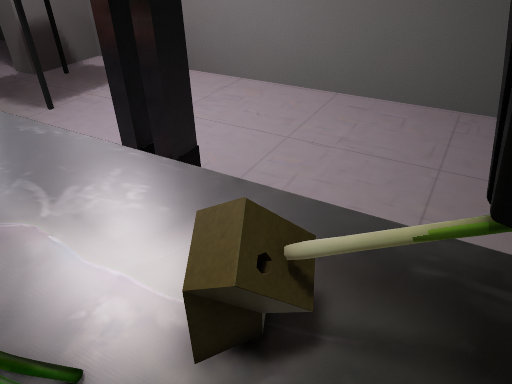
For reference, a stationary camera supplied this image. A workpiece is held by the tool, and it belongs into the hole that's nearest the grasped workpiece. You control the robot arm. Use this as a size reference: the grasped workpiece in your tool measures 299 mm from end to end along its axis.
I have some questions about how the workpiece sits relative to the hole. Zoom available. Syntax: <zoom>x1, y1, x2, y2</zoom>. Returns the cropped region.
<zoom>240, 200, 380, 340</zoom>
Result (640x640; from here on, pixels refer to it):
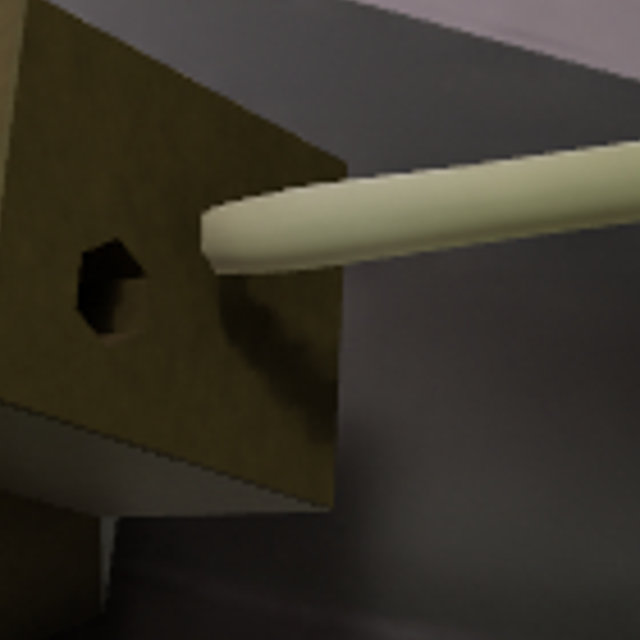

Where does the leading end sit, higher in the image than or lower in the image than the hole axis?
higher

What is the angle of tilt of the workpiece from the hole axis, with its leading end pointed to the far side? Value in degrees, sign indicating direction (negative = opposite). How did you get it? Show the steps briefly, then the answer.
If it were straight, the workpiece would be seen about 52° from end-on
It's seen about 62° from end-on
Its rear end leans 62 - 52 = 10° to the far side, so its leading end points to the near side
Final answer: -10

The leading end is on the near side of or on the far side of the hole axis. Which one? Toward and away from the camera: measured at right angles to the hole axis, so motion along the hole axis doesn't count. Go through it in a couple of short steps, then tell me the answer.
Leading end at (204, 241), hole at (112, 292)
Gap along the axis ≈ 3.0 mm
Pushed straight in, it lands at (175, 246)
Its miss has a component of 68.8 px to the far side
Scale that way ≈ 7.9 px/mm
Offset = 68.8 / 7.9 = 8.7 mm
Final answer: far side

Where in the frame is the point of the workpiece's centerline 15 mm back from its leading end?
(374, 217)

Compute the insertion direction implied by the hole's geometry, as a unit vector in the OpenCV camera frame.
[-0.74, 0.22, 0.64]

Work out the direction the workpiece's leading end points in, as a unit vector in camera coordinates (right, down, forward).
[-0.84, 0.20, 0.51]

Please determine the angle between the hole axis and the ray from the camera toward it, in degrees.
49 degrees
